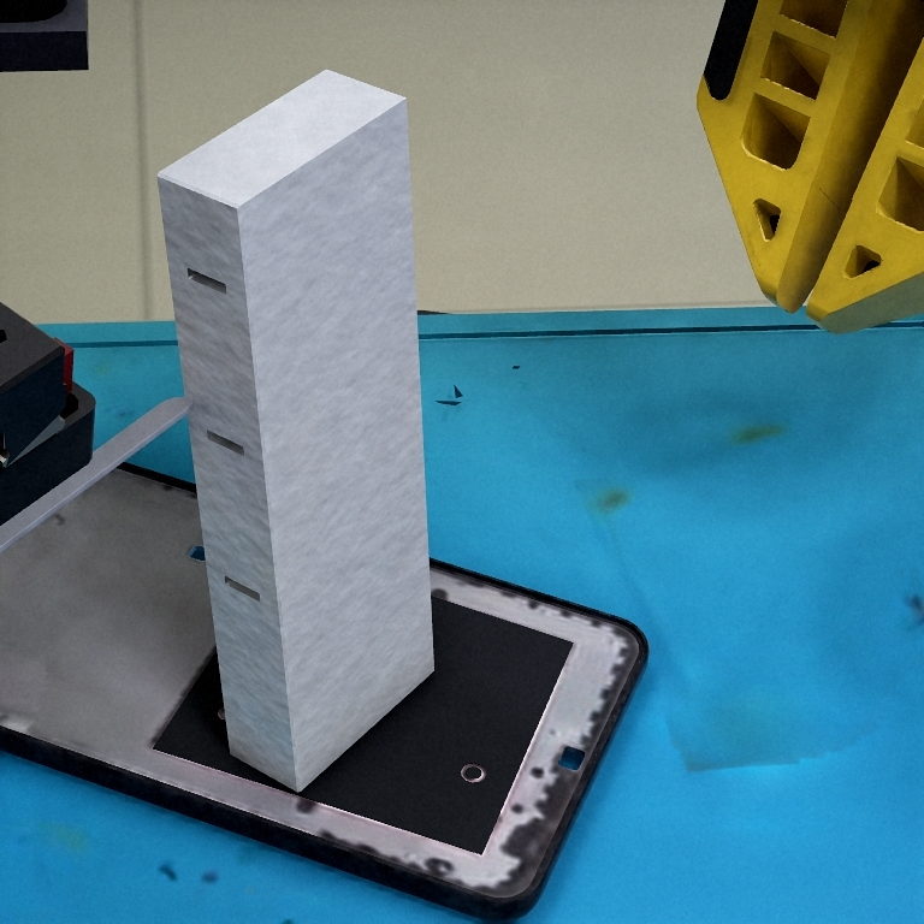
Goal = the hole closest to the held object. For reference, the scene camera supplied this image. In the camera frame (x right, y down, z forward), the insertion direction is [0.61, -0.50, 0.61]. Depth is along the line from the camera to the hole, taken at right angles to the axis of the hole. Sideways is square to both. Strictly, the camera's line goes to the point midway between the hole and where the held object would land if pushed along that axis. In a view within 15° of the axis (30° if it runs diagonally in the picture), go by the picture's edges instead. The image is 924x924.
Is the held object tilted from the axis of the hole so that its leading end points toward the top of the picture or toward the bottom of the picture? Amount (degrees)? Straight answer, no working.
up, 1 degree
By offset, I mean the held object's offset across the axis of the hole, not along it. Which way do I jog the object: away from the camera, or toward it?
toward
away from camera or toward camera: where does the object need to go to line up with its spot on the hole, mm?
toward camera, 1 mm
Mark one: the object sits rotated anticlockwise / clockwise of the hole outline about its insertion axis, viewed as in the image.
anticlockwise
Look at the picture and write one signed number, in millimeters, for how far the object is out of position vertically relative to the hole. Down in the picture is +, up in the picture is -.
-9 mm
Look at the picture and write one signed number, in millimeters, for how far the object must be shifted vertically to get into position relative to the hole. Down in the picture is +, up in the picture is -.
+9 mm
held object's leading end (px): [186, 399]
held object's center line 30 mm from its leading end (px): [50, 499]
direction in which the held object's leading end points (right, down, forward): [0.61, -0.52, 0.61]
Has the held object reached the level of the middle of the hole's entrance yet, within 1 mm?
yes
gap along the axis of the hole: 0.0 cm
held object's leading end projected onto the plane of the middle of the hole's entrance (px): [188, 397]
